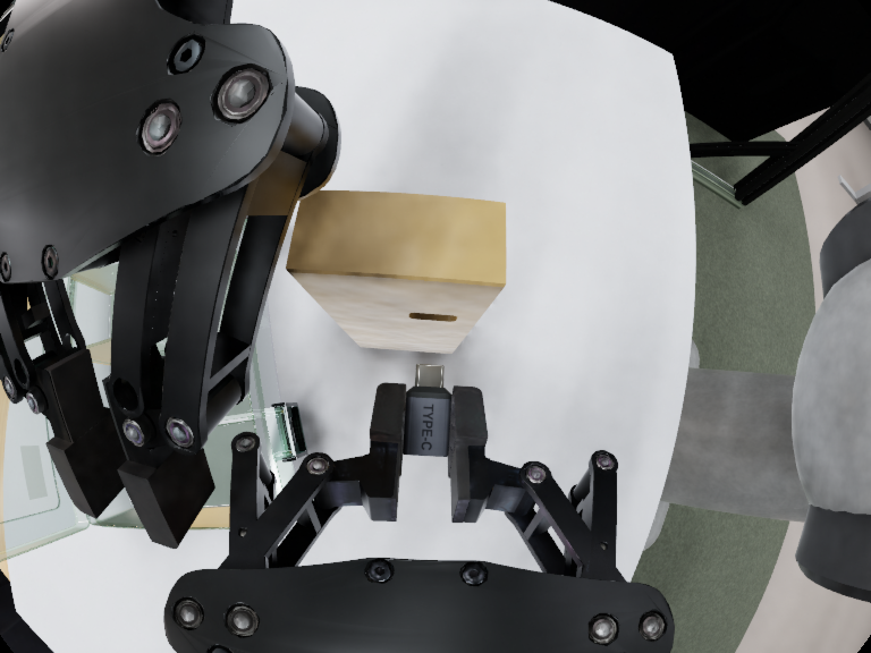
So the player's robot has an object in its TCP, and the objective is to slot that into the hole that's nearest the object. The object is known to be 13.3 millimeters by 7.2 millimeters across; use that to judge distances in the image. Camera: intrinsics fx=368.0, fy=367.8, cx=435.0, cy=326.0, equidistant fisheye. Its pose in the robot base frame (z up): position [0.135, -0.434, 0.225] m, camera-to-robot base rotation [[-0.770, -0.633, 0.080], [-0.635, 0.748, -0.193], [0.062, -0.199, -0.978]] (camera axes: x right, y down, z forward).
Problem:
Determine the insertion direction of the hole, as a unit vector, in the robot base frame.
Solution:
[0.59, -0.81, 0.00]
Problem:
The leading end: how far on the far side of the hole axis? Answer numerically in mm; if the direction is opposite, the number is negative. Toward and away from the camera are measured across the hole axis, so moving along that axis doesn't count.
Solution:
-2
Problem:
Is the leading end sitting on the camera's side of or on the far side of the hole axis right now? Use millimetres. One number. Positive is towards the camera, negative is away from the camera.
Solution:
2
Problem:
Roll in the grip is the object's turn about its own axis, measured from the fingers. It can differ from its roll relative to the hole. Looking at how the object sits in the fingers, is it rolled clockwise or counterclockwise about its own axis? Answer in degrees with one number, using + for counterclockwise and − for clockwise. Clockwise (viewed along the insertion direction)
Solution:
0.2
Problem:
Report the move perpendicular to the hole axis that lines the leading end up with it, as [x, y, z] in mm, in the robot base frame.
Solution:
[0.0, 0.0, -2.2]
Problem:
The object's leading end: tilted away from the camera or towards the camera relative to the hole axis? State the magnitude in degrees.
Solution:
2.6° away
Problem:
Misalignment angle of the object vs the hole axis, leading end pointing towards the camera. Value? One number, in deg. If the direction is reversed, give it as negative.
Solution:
-2.6
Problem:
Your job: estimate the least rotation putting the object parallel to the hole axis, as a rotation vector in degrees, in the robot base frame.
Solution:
[-2, -2, -1]
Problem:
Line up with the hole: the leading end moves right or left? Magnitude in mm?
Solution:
0 mm
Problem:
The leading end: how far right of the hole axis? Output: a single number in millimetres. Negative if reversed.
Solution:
0
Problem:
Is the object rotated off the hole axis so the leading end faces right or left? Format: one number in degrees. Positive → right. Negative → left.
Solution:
-0.7
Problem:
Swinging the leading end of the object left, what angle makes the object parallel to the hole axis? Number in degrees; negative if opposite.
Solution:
-0.7
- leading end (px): (430, 364)
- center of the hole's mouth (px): (432, 317)
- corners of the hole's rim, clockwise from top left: (408, 312), (458, 315), (455, 322), (409, 318)
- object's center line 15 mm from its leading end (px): (427, 416)
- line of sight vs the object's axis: 81.7°
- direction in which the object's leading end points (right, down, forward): [0.05, -0.97, 0.25]
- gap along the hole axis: 15 mm
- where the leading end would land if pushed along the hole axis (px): (433, 315)
